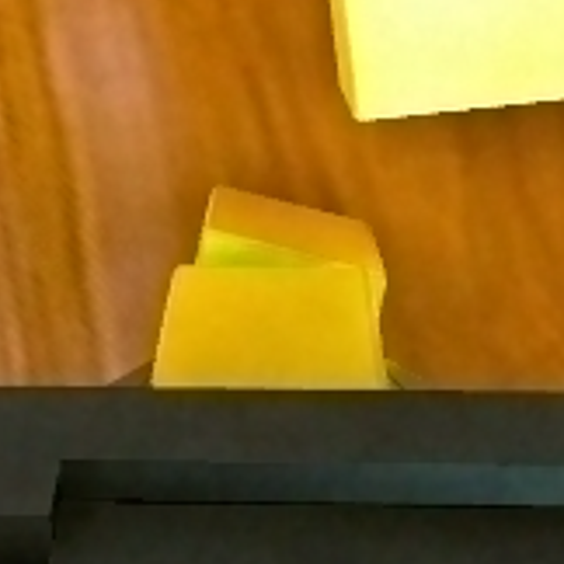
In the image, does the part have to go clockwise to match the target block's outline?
Yes.
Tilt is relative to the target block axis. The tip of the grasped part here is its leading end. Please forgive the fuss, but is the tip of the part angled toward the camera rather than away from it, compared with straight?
Yes
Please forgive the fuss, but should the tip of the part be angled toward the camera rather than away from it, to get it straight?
No
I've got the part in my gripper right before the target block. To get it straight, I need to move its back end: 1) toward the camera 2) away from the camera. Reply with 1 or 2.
1
